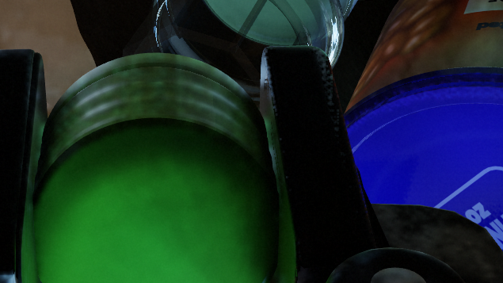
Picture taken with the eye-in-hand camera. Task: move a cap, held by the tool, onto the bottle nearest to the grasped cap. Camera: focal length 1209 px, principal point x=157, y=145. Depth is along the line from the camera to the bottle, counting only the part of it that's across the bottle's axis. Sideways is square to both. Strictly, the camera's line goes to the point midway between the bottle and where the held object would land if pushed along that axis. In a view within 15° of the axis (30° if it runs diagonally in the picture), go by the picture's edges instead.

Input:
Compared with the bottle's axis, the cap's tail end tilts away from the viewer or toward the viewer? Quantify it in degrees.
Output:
Toward, 24°
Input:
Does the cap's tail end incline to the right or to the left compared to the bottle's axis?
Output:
Right
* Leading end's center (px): x=155, y=160
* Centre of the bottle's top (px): x=195, y=99
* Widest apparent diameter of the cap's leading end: 231 px
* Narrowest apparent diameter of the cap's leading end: 208 px
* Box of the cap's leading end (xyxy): [39, 51, 270, 260]
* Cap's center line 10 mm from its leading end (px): x=155, y=201
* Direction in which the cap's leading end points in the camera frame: [0.00, -0.42, 0.91]
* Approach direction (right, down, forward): [0.37, -0.60, 0.71]
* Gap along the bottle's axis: 11.9 mm
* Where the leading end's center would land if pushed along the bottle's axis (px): x=193, y=99
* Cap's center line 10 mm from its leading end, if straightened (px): x=119, y=218
